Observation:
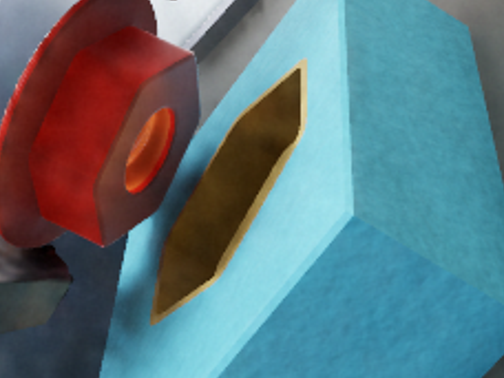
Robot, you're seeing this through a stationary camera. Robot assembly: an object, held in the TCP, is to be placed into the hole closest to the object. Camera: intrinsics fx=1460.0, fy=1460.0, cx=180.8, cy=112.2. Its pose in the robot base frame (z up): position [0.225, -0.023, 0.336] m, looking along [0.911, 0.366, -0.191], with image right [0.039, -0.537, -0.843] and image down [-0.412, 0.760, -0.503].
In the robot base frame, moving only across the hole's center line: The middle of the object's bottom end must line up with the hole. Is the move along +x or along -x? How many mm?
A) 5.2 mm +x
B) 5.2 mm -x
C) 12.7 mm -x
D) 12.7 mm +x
C
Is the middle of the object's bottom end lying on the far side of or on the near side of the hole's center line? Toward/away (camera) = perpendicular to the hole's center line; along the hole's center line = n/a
far side
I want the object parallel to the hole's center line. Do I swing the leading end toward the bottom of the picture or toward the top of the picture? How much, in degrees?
down, 5°
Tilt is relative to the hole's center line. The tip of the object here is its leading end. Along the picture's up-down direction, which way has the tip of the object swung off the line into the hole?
Upward
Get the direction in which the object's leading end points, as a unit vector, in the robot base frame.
[-0.45, -0.30, -0.84]
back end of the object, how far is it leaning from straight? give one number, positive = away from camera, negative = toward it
+32°
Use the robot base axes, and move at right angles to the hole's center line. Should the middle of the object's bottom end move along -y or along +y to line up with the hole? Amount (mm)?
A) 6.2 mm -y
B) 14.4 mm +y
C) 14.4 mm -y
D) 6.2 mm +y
A
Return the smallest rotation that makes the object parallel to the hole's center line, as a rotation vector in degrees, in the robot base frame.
[18, -27, 0]
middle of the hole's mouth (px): (228, 190)
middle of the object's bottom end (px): (151, 151)
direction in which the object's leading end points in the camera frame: [0.85, 0.38, -0.36]
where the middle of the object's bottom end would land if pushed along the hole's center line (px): (202, 181)
